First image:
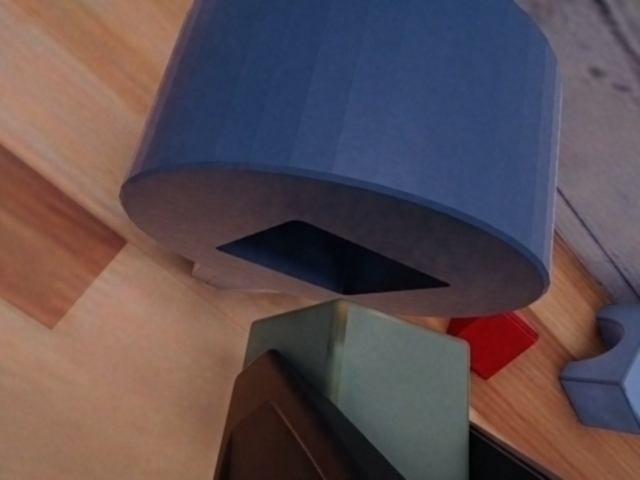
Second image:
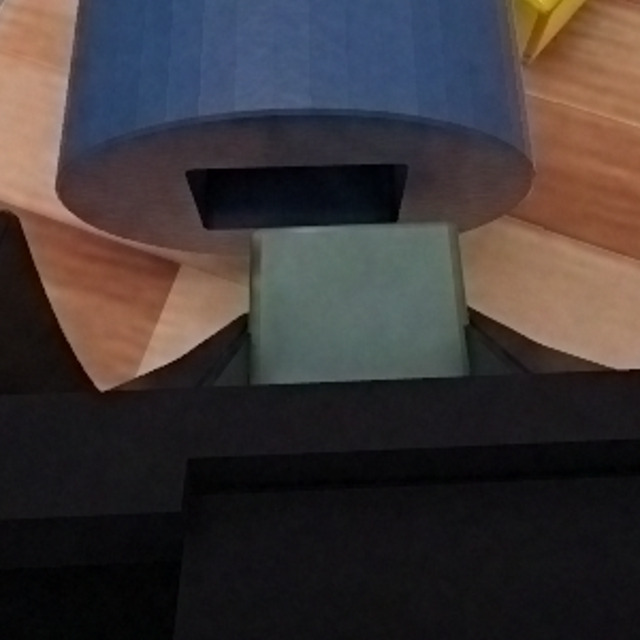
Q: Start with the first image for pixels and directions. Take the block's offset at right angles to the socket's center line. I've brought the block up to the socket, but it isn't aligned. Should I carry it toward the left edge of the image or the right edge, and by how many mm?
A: The left edge, 8 mm

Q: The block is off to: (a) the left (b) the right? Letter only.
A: b

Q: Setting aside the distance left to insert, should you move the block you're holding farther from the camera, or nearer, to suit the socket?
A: Nearer

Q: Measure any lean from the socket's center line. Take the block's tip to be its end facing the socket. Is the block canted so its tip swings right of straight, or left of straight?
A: Left

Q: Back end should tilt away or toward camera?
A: away

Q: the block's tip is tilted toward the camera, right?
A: no
